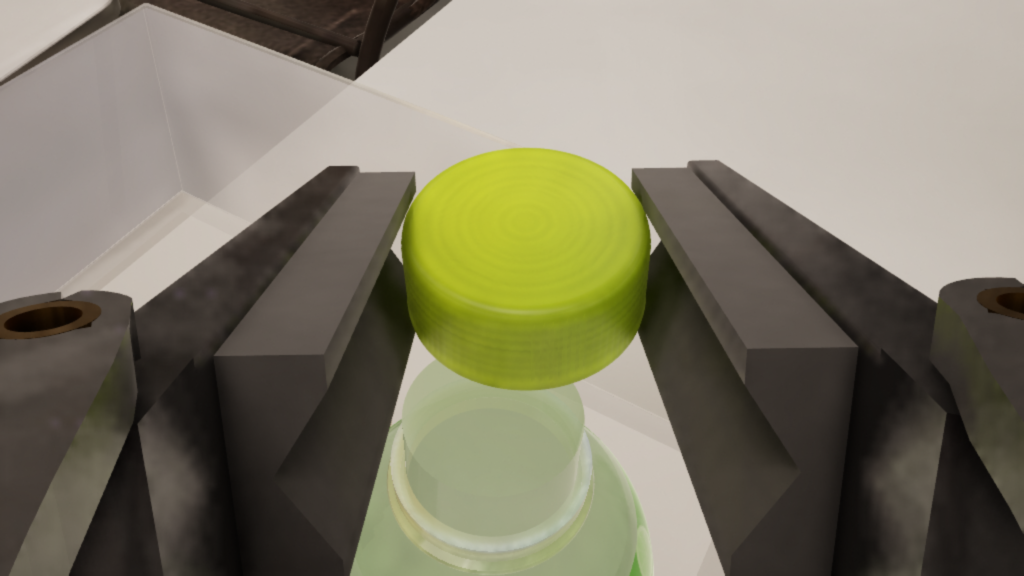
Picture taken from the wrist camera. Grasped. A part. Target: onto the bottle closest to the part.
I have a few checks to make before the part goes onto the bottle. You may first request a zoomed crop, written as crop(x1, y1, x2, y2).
crop(390, 70, 820, 500)
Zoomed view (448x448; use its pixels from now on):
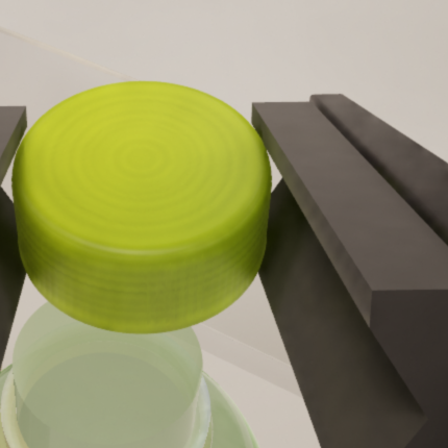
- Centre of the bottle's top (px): (108, 358)
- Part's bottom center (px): (141, 233)
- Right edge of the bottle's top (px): (203, 364)
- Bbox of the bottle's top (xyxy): [12, 284, 202, 443]
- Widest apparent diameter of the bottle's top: 191 px
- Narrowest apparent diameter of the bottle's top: 159 px
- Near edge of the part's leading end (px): (137, 334)
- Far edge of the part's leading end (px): (145, 148)
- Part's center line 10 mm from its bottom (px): (141, 176)
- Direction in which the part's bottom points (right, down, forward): [0.02, 0.67, 0.74]
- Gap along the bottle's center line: 18.7 mm
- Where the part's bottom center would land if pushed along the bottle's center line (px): (135, 322)
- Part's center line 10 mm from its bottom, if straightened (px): (146, 176)
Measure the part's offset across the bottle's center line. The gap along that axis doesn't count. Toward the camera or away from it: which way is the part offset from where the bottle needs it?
Away
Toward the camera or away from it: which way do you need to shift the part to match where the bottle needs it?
Toward
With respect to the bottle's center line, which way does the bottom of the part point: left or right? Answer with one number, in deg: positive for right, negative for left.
3
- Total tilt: 3 degrees
